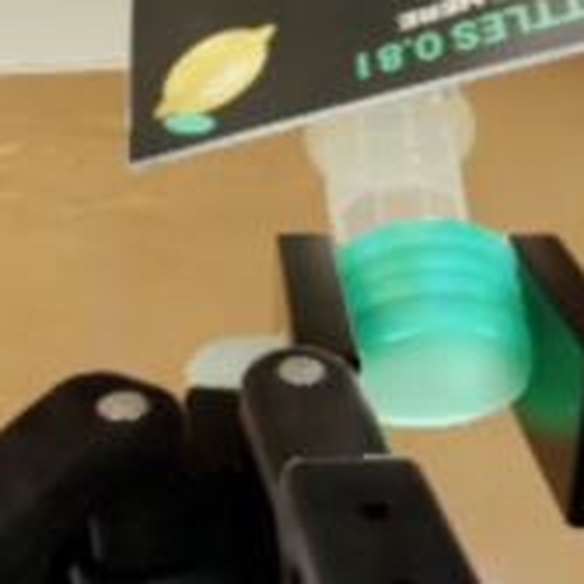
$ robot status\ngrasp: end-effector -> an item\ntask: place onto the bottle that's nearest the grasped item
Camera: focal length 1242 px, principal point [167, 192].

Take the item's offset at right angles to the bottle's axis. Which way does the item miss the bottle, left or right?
right
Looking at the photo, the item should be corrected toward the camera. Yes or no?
No
